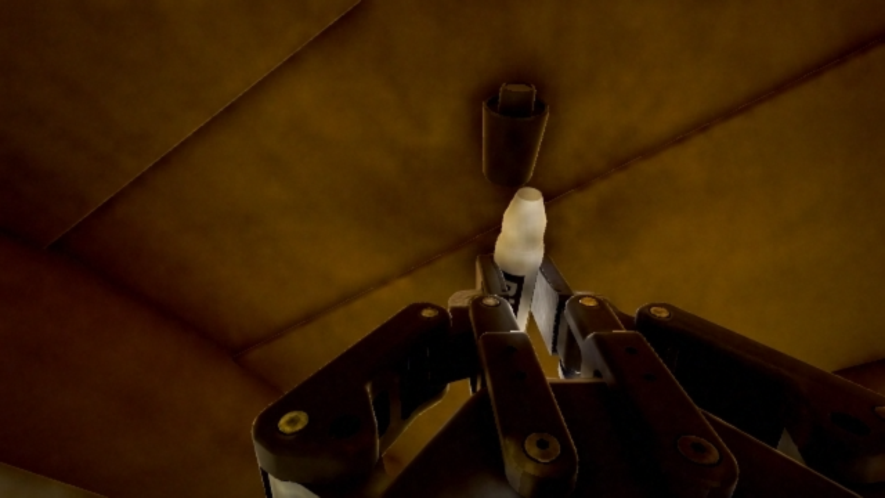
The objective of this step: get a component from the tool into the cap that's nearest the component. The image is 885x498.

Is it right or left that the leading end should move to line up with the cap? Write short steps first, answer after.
Leading end at [529, 194], cap at [507, 173]
Gap along the axis ≈ 5.3 mm
Pushed straight in, it lands at [531, 179]
Its miss has a component of 25.3 px right
Scale that way ≈ 3.19 px/mm
Offset = 25.3 / 3.19 = 7.9 mm
=> Left
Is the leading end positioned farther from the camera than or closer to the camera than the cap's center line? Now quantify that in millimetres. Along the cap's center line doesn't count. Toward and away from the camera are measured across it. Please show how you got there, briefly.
Leading end at [529, 194], cap at [507, 173]
Gap along the axis ≈ 5.3 mm
Pushed straight in, it lands at [531, 179]
Its miss has a component of 3.2 px closer to the camera
Scale that way ≈ 1.64 px/mm
Offset = 3.2 / 1.64 = 2.0 mm
=> Closer, 2.0 mm
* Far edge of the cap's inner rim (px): [509, 162]
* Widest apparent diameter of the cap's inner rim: 46 px
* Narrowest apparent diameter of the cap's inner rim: 24 px
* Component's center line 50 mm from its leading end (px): [510, 298]
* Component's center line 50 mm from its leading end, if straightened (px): [511, 299]
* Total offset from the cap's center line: 8.1 mm
